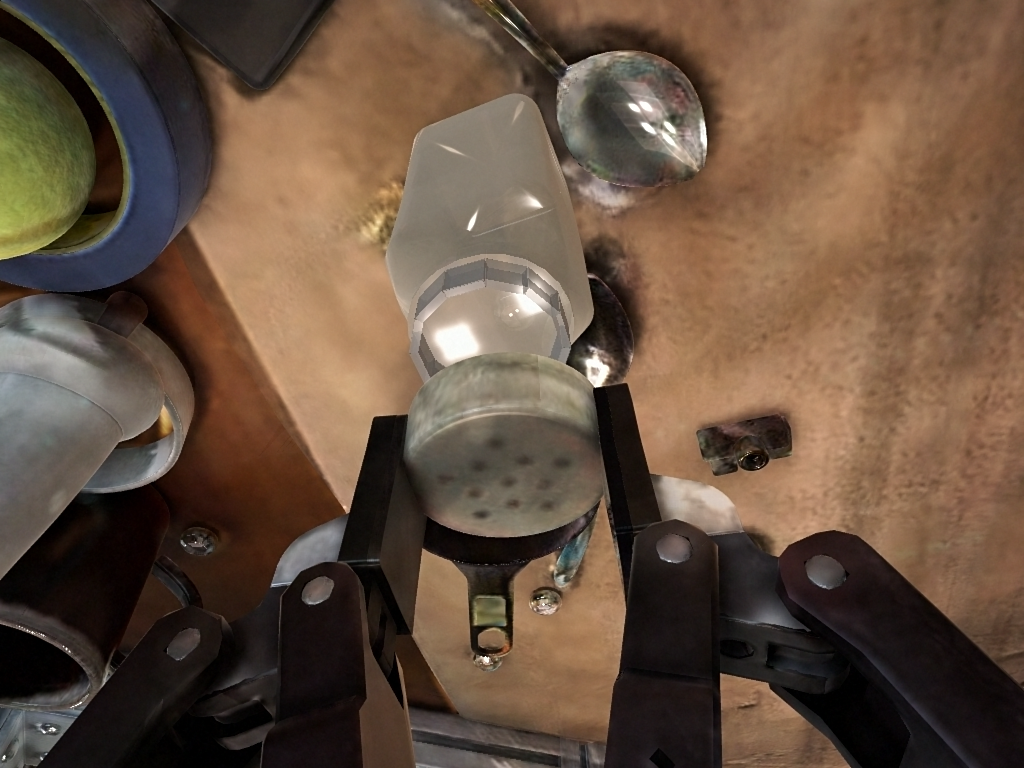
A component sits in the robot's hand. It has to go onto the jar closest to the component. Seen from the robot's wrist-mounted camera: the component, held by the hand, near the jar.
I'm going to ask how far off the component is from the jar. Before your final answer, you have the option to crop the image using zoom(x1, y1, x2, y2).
zoom(330, 190, 680, 540)
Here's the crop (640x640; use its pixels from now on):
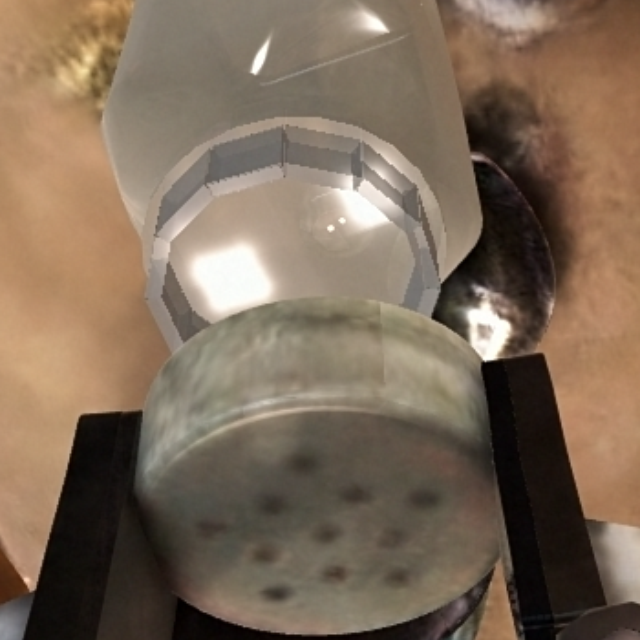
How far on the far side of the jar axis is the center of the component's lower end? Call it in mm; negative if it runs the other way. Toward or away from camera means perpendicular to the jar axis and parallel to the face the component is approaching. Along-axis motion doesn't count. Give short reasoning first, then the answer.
Leading end at (323, 421), jar at (292, 292)
Gap along the axis ≈ 14.8 mm
Pushed straight on, it lands at (322, 341)
Its miss has a component of 48.5 px to the far side
Scale that way ≈ 6.57 px/mm
Offset = 48.5 / 6.57 = 7.4 mm
Final answer: +7.4
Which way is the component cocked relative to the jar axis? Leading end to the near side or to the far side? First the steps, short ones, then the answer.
Leading end at (323, 421)
10 mm back along its center line: (324, 490)
If it were straight, that would be at (323, 483)
The difference has a component of 7.9 px to the far side
At about 6.6 px/mm, that's 7.9 / 6.6 = 1.2 mm
Its back end leans asin(1.2 / 10) = 7° that way, so its leading end points to the near side
Final answer: Near side
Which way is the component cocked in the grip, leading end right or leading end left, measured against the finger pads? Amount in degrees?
Right, 1 degree
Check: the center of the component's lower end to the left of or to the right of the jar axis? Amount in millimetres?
Right, 3.8 mm
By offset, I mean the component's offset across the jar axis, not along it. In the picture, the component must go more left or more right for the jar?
More left
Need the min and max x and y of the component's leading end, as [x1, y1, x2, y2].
[143, 291, 502, 526]
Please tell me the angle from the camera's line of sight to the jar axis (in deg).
36 degrees
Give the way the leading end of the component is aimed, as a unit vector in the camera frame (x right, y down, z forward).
[-0.02, -0.71, 0.70]
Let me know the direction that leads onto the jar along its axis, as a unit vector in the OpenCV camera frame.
[-0.01, -0.62, 0.78]
